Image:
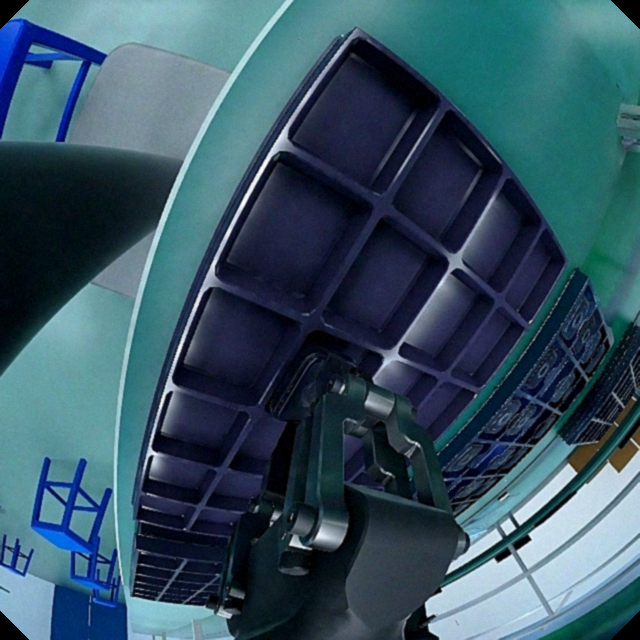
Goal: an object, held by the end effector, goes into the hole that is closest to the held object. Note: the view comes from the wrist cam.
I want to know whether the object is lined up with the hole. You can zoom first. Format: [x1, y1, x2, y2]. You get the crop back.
[150, 200, 430, 480]
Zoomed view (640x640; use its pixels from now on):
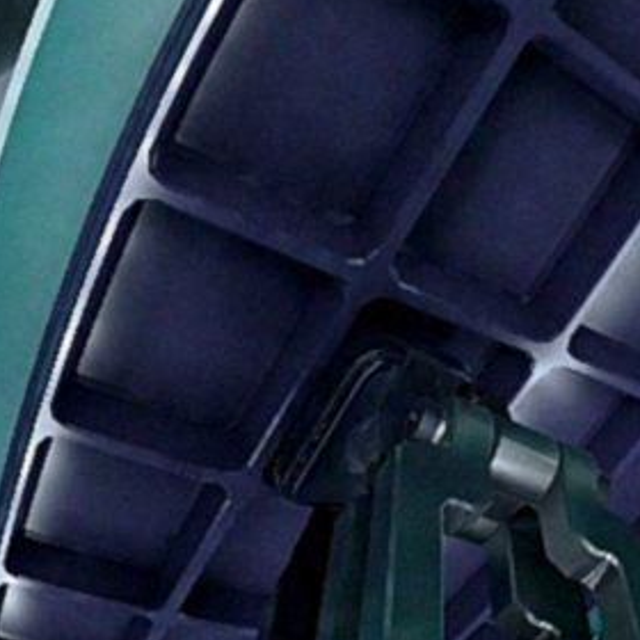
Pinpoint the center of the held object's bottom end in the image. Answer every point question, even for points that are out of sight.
(369, 422)
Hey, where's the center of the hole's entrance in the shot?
(398, 423)
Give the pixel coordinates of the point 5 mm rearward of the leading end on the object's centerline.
(376, 434)
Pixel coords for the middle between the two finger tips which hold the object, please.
(372, 433)
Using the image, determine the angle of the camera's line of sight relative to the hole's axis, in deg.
44
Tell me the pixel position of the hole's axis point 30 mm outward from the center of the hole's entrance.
(428, 501)
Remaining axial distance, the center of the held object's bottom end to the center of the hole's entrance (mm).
7 mm
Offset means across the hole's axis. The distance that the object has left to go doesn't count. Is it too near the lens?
Yes
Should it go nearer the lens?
No
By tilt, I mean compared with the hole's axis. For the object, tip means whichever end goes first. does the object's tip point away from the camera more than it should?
no
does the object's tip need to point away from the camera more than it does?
yes
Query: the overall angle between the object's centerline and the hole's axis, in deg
8
